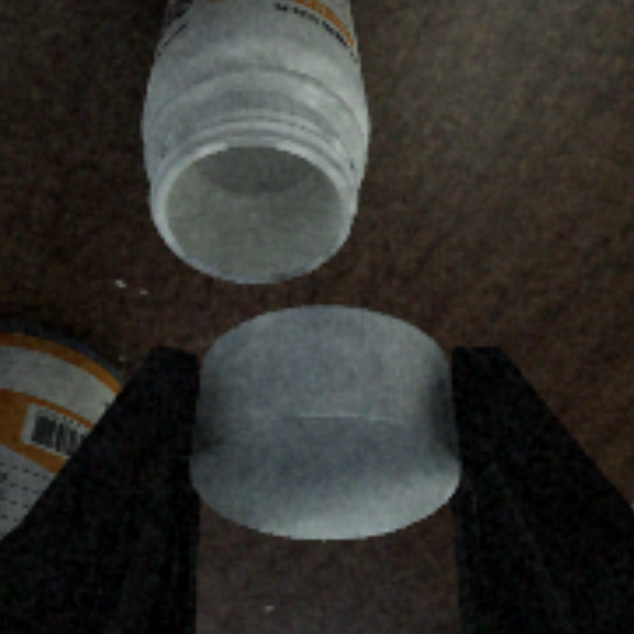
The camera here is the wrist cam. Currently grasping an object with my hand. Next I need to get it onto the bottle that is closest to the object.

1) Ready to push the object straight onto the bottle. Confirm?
No. Tilt the object's tail end 3.2° right, pivoting on its leading end. Shift the object 8.0 mm left and 12.8 mm toward the camera. Then slide it straight on.

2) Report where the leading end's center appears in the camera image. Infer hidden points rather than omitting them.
(325, 383)

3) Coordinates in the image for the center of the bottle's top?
(253, 217)

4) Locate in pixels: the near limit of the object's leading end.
(326, 304)

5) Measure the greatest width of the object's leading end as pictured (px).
248

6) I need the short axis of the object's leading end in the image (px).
141

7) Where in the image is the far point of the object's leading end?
(324, 446)

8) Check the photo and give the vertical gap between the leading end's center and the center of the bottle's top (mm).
16.8

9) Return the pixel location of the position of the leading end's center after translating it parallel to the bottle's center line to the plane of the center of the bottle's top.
(318, 284)

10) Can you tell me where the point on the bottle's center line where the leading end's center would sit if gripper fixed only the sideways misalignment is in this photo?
(252, 317)
